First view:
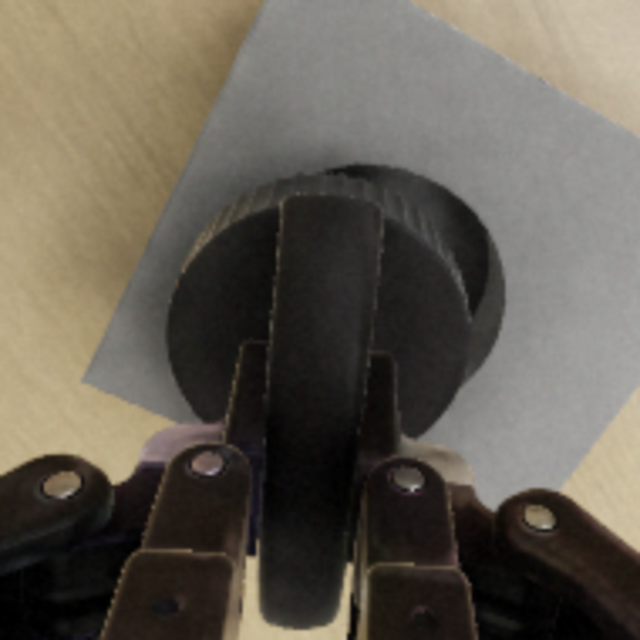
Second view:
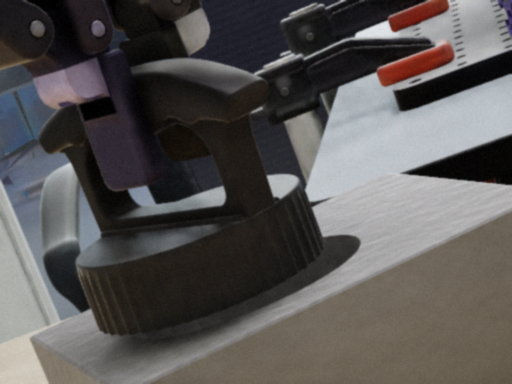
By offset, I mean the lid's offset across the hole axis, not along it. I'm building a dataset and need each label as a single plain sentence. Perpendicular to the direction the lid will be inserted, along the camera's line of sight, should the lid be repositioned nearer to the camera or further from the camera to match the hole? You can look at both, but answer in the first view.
It should be repositioned further from the camera.
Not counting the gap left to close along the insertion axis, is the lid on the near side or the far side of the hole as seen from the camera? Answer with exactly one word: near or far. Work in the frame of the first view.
near
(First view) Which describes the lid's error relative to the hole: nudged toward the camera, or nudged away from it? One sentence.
It's nudged toward the camera.
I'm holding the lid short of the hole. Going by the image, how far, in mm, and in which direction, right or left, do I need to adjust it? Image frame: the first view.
10.8 mm, right
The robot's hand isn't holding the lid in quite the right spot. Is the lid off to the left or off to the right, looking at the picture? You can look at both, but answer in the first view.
It's off to the left.
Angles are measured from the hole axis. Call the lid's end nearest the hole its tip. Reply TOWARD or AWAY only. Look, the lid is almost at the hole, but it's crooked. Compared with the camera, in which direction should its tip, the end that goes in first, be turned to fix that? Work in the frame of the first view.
AWAY
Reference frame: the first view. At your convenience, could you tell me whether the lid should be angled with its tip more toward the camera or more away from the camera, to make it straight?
Away
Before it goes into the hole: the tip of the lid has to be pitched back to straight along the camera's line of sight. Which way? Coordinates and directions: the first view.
Away from the lens
